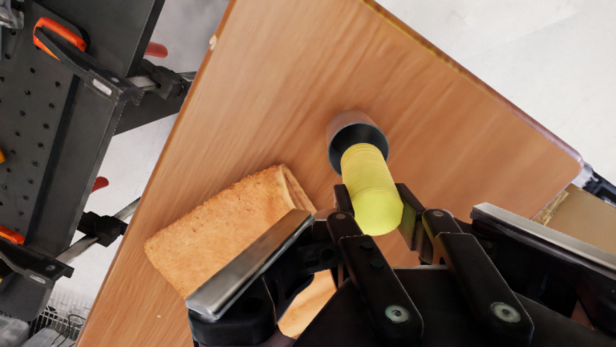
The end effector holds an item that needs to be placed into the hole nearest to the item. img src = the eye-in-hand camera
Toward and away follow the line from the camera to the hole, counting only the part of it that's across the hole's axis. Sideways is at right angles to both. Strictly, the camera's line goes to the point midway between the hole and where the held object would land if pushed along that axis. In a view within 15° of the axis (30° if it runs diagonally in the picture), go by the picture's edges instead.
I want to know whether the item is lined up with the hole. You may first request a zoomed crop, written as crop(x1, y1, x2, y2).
crop(290, 100, 430, 240)
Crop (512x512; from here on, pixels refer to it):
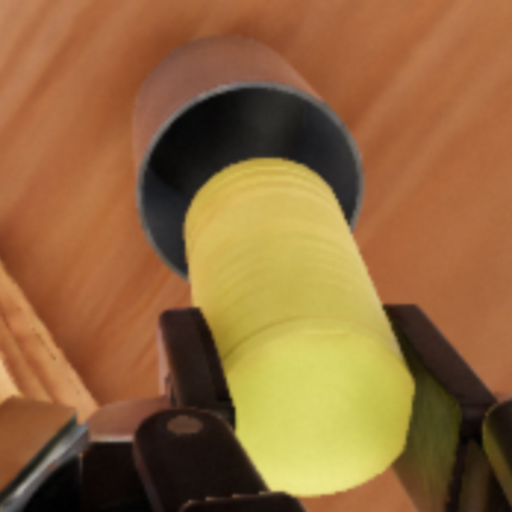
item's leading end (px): (261, 228)
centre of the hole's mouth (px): (249, 193)
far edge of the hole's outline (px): (287, 284)
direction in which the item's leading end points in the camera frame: [0.04, -0.49, 0.87]
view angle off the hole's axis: 18.4°
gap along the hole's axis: 5 mm
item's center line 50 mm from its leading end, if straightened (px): (307, 336)
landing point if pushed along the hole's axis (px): (258, 220)
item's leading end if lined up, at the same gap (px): (252, 200)
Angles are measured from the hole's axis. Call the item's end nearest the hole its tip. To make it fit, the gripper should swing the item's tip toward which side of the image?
Left
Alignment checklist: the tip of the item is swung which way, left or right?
right
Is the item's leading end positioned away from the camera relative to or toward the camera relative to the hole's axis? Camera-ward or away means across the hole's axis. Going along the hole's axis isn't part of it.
away
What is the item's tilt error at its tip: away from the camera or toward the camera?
The tip is off by 7.9° toward the camera.
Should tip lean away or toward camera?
away
